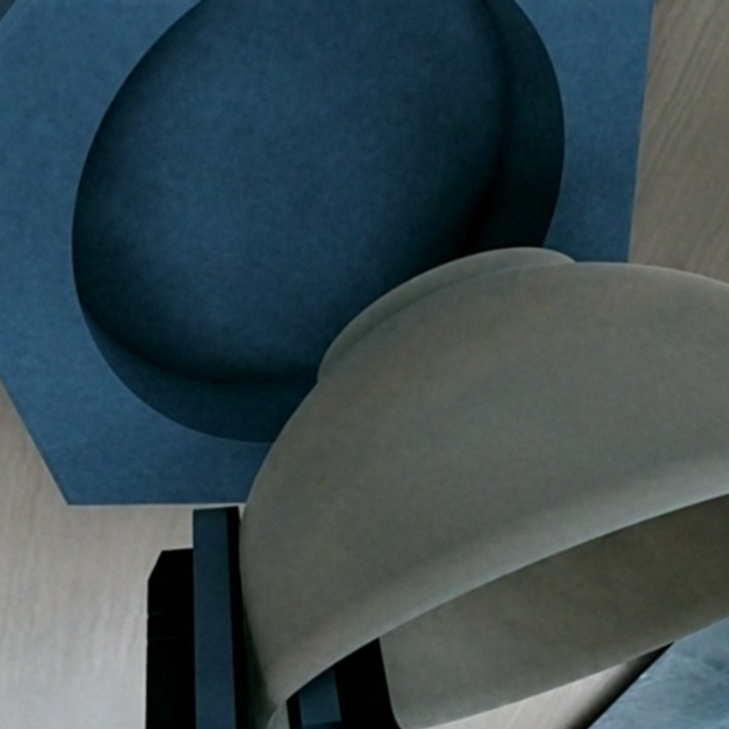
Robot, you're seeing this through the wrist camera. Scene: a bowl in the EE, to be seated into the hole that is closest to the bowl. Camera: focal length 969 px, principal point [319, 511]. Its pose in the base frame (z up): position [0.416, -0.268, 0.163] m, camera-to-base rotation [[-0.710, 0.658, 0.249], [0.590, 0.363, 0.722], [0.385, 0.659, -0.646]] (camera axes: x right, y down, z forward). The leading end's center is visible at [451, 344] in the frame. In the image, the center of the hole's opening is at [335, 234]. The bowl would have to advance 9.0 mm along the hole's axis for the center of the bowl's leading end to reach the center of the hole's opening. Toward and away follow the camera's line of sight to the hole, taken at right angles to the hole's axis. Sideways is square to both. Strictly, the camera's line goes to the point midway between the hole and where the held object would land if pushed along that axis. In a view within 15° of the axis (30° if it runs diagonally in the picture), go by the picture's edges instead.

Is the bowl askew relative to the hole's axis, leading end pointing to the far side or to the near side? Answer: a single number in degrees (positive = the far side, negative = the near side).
-15

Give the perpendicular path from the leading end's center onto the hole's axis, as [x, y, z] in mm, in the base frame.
[1.1, -26.7, 0.0]

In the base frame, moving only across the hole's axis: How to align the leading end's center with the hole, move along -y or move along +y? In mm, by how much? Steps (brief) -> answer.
Move right ≈ -2.8 mm, along [-1.00, 0.06, 0.00]
Move to the far side ≈ -26.5 mm, along [0.06, 1.00, 0.00]
y: -2.8 × 0.06 + -26.5 × 1.0 = -26.7 mm
Final answer: 26.7 mm -y

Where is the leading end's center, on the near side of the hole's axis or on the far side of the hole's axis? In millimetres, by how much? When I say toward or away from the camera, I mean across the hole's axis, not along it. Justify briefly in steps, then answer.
Leading end at [451, 344], hole at [335, 234]
Gap along the axis ≈ 9.0 mm
Pushed straight in, it lands at [427, 316]
Its miss has a component of 121.7 px to the far side
Scale that way ≈ 4.58 px/mm
Offset = 121.7 / 4.58 = 26.6 mm
Final answer: 26.6 mm to the far side

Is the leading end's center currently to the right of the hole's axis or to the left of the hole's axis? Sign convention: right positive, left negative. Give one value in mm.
+2.8

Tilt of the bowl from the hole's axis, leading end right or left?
Right

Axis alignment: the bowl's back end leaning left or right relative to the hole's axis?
Left

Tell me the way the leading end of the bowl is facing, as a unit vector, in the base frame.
[-0.27, -0.23, -0.94]

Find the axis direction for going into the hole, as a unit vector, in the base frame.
[0.00, 0.00, -1.00]

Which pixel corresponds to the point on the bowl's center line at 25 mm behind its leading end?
[507, 471]

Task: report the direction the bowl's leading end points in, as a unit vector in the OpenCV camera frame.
[-0.31, -0.88, 0.37]
